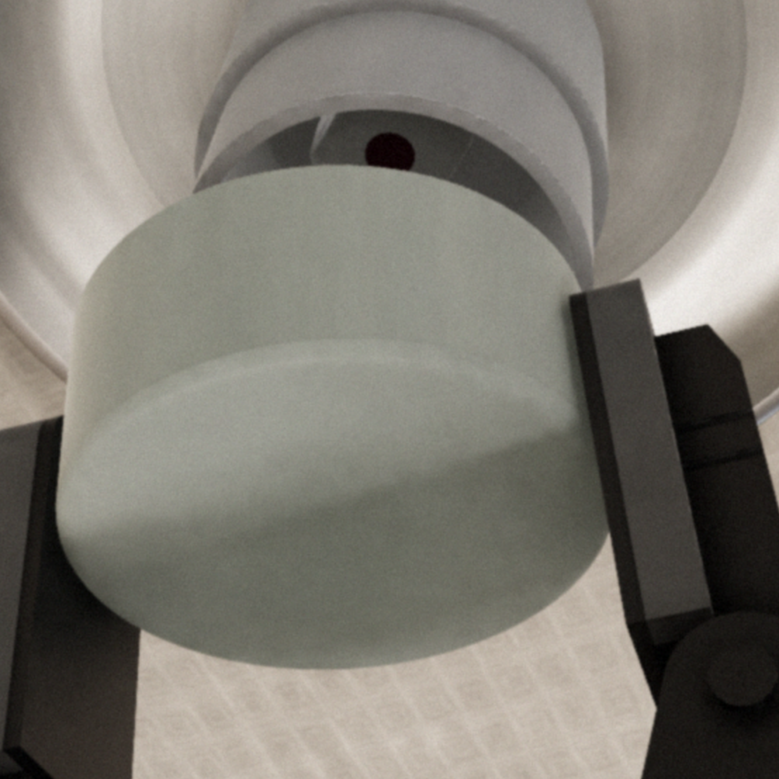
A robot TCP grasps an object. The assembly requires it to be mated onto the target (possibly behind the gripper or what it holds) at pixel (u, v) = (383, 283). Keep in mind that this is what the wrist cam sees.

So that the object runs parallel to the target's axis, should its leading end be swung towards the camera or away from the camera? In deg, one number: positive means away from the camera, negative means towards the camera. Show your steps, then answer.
Leading end at [332, 351]
20 mm back along its center line: [339, 514]
If it were straight, that would be at [307, 476]
The difference has a component of 37.9 px away from the camera
At about 8.32 px/mm, that's 37.9 / 8.32 = 4.6 mm
Its tail end leans asin(4.6 / 20) = 13° that way, so its leading end points towards the camera
Answer: 13

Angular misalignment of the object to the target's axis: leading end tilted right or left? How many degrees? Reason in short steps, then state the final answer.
Leading end at [332, 351]
20 mm back along its center line: [339, 514]
If it were straight, that would be at [307, 476]
The difference has a component of 39.1 px right
At about 10.88 px/mm, that's 39.1 / 10.88 = 3.6 mm
Its tail end leans asin(3.6 / 20) = 10° that way, so its leading end points left
Answer: left, 10 deg

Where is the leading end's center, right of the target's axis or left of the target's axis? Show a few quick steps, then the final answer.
Leading end at [332, 351], target at [383, 283]
Gap along the axis ≈ 13.7 mm
Pushed straight on, it lands at [347, 279]
Its miss has a component of 36.2 px left
Scale that way ≈ 9.3 px/mm
Offset = 36.2 / 9.3 = 3.9 mm
Answer: left

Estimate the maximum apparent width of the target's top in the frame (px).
419 px

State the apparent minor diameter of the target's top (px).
350 px

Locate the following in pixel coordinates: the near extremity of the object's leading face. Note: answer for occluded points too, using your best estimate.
[377, 164]

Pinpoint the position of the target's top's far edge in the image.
[351, 445]

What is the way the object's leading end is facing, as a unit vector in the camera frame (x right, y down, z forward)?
[-0.07, -0.76, 0.64]

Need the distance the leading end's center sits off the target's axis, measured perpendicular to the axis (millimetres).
3.9 mm

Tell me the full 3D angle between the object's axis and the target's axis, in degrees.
17 deg
